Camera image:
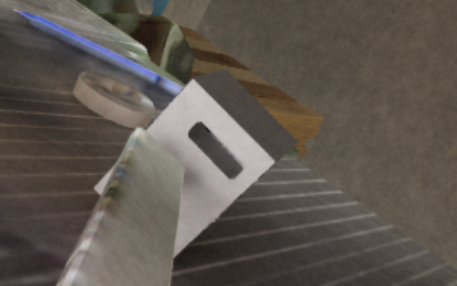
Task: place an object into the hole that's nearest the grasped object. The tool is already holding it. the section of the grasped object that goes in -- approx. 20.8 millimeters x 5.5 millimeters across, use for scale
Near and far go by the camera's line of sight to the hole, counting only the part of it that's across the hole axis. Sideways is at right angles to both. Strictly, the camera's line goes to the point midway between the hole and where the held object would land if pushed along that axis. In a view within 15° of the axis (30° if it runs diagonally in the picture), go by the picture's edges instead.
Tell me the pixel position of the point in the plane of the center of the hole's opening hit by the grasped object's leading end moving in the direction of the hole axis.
[170, 145]
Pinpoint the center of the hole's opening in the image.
[215, 150]
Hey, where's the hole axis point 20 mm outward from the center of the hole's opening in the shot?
[199, 160]
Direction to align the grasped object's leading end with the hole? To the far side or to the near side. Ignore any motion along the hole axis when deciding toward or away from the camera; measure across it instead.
near side
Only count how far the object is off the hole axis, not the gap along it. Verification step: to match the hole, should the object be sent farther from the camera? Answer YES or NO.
NO
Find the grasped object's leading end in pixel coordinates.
[158, 151]
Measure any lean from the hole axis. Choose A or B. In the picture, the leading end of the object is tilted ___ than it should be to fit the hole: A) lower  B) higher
B
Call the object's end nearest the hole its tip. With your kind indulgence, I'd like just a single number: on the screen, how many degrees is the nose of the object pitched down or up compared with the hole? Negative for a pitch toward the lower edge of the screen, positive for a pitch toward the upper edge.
+11°
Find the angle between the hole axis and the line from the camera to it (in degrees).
16
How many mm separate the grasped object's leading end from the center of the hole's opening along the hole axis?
13 mm
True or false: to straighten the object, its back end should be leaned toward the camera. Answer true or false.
false
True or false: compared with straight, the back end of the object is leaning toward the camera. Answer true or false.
true
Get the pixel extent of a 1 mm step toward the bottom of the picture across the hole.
3.1
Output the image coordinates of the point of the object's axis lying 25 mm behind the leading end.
[152, 171]
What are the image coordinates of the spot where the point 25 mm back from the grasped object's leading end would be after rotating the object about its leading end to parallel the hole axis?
[131, 164]
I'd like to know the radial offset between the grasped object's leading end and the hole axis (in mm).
15
